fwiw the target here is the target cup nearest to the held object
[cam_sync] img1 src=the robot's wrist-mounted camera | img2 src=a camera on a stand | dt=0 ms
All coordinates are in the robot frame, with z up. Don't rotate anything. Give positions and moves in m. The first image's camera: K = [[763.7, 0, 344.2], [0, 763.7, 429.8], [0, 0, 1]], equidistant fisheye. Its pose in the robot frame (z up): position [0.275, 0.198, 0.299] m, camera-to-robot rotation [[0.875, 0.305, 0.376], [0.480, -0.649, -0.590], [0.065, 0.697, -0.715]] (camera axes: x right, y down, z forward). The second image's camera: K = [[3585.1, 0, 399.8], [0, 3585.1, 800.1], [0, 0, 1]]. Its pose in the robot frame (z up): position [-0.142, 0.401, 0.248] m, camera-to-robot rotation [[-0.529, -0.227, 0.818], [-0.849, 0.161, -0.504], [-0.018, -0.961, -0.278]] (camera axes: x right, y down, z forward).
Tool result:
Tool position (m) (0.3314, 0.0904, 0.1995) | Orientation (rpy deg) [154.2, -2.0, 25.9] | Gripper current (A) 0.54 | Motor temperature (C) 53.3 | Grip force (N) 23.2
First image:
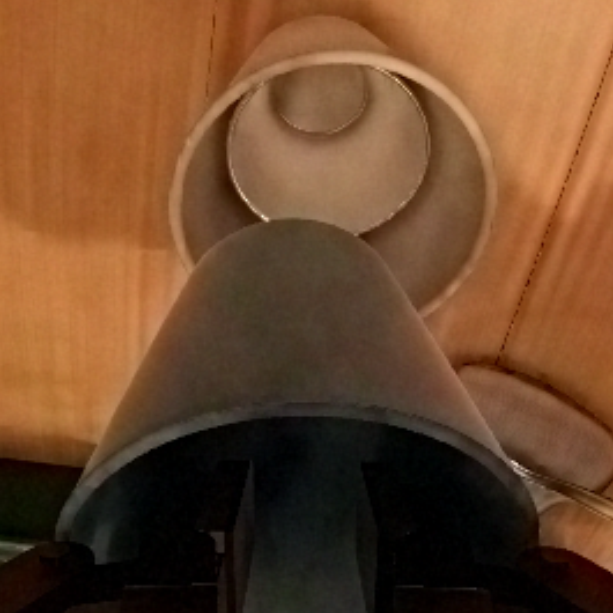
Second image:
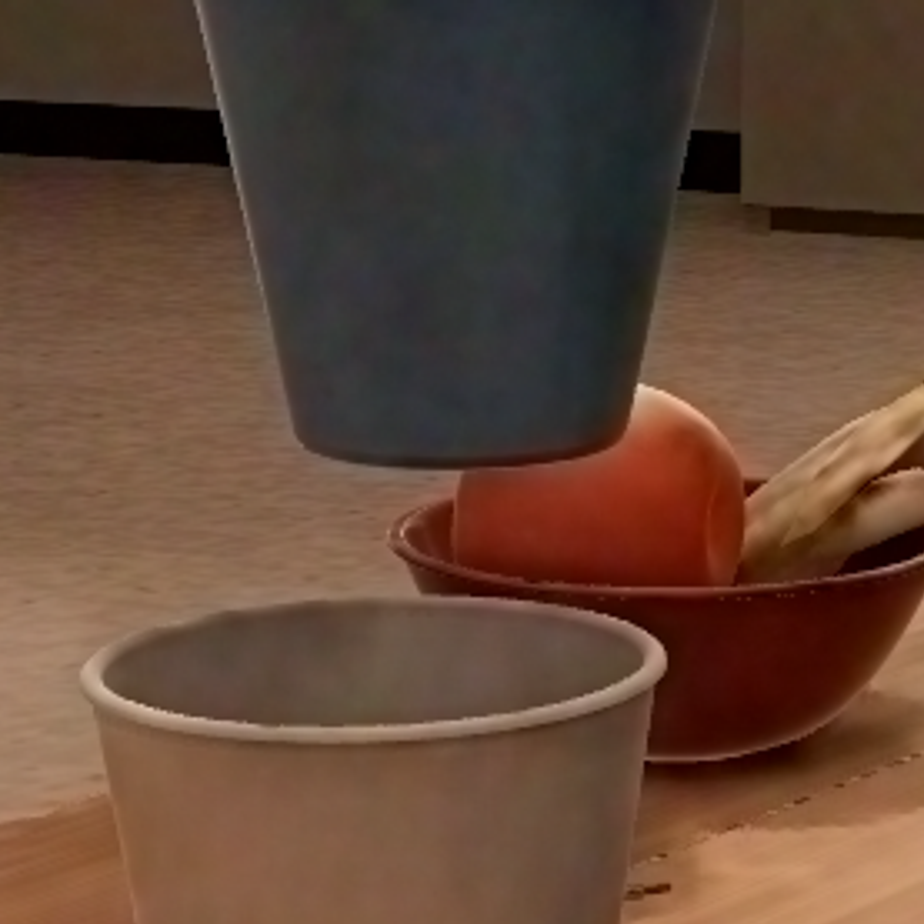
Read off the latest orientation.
[154.2, -2.0, 25.9]
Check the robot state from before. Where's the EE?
(0.3314, 0.0904, 0.1995)
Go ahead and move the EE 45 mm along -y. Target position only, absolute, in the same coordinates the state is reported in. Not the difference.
(0.3314, 0.0454, 0.1995)
